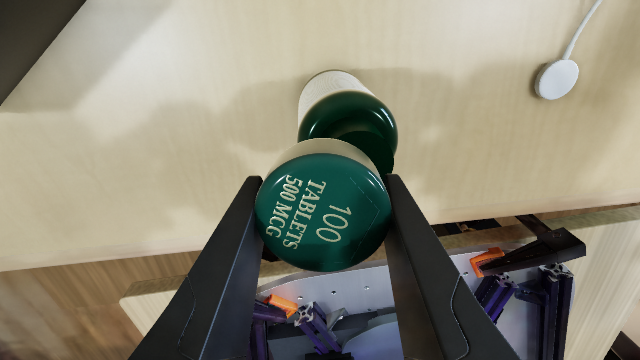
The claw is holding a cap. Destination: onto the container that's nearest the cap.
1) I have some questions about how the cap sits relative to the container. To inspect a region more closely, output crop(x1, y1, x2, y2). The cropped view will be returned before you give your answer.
crop(190, 0, 490, 300)
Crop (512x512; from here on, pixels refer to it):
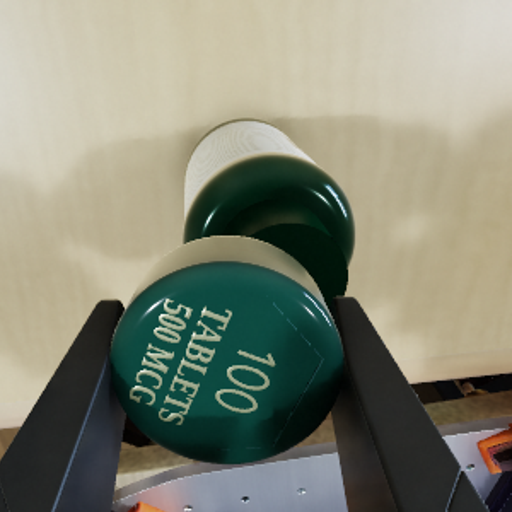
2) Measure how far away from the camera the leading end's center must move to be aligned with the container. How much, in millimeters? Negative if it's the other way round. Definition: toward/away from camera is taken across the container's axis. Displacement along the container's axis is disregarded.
+5.0
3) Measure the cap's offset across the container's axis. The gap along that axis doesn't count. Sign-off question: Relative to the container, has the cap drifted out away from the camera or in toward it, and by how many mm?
In toward the camera, 5.0 mm
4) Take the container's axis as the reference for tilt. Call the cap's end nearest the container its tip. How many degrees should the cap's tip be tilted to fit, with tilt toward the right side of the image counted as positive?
-4°
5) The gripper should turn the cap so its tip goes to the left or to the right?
So the tip goes to the left.
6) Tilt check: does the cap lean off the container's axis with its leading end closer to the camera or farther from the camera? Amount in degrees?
Farther, 5°
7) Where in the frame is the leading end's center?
[227, 329]
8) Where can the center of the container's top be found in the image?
[285, 283]
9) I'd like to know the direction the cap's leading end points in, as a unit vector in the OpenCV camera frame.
[0.03, -0.41, 0.91]
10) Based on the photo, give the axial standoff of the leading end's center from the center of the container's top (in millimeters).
22.1 mm
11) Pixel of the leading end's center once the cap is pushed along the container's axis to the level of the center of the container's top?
[221, 282]
